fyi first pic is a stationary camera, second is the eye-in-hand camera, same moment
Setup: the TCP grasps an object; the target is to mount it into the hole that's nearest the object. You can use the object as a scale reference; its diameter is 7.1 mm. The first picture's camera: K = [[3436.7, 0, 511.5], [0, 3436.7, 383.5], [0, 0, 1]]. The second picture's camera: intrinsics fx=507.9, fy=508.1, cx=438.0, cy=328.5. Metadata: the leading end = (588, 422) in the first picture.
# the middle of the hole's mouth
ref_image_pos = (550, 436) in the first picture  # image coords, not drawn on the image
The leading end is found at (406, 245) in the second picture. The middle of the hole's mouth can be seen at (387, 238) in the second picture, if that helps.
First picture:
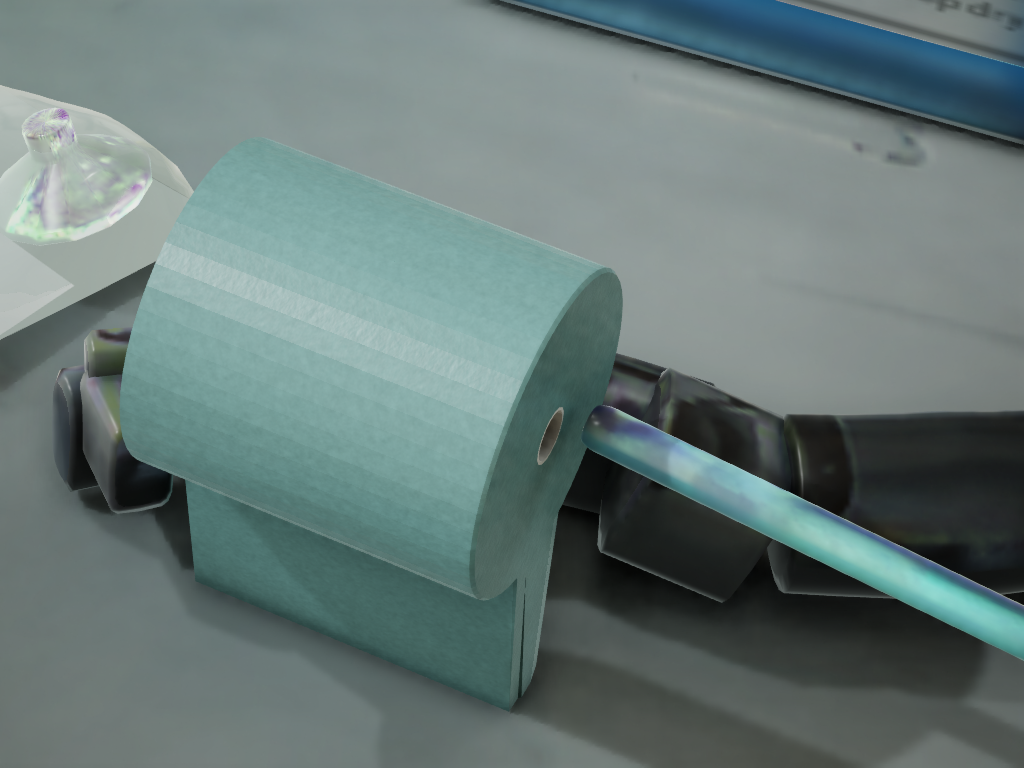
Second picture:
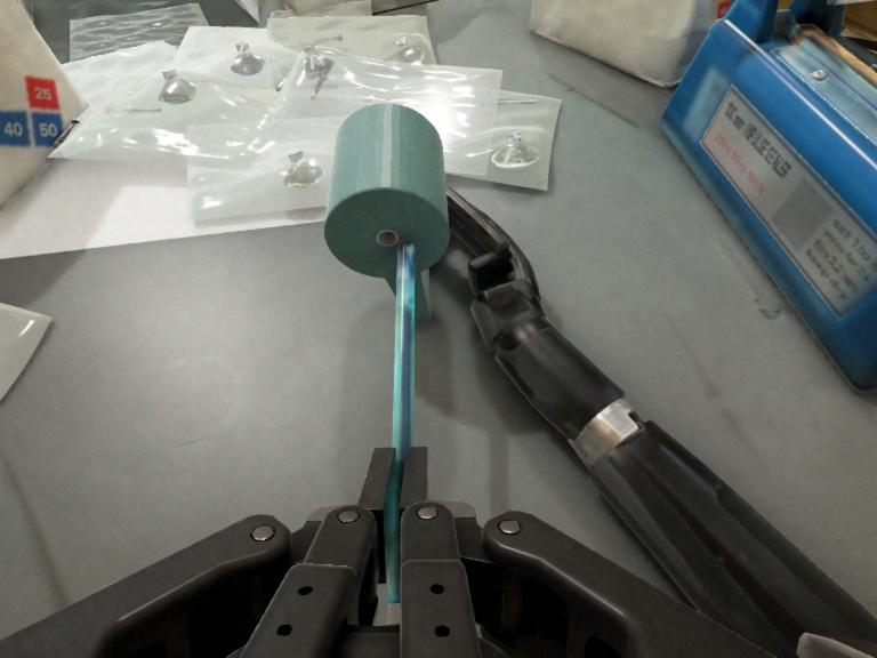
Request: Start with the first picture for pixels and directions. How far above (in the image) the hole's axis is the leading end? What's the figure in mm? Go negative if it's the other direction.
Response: +3.9

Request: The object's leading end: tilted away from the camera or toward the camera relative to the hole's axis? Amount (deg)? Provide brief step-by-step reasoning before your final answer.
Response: If it were straight, the object would be seen about 77° from end-on
It's seen about 79° from end-on
Its back end leans 79 - 77 = 2° away from the camera, so its leading end points toward the camera
=> Toward, 2°

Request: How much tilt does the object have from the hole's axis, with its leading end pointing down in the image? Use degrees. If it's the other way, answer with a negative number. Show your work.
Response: Leading end at (588, 422)
50 mm back along its center line: (892, 569)
If it were straight, that would be at (902, 545)
The difference has a component of 26.3 px down in the image
At about 6.89 px/mm, that's 26.3 / 6.89 = 3.8 mm
Its back end leans asin(3.8 / 50) = 4° that way, so its leading end points up in the image
=> -4

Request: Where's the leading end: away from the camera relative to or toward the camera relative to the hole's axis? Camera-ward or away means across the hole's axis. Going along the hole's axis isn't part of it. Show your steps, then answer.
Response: The first picture: leading end at (588, 422), hole at (550, 436)
The second picture: leading end at (406, 245), hole at (387, 238)
Let g be the gap along the axis, d the offset away from the first picture's camera, and s the offset downward in the first picture
s ≈ -3.9 mm
In the first picture it looks 4.5 mm out along the axis: 0.97 g + 0.23 d = 4.5
In the second picture it looks 7.9 mm across the axis (right is positive): 0.83 d - 0.56 s = 7.9
Solving: g = 3.0 mm, d = 6.9 mm
=> Away
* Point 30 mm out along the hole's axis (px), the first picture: (738, 510)
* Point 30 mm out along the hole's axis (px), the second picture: (386, 293)
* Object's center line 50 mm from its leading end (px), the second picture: (404, 350)
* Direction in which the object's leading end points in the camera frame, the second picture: [-0.02, -0.86, 0.51]
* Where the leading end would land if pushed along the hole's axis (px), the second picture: (406, 240)
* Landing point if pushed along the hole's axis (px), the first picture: (570, 415)

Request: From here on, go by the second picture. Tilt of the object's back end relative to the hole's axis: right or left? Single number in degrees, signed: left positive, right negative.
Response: +1

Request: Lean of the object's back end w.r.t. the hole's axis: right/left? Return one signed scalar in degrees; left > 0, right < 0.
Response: +1

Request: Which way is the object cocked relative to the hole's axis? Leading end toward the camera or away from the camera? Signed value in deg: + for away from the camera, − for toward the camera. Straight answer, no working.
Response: -5
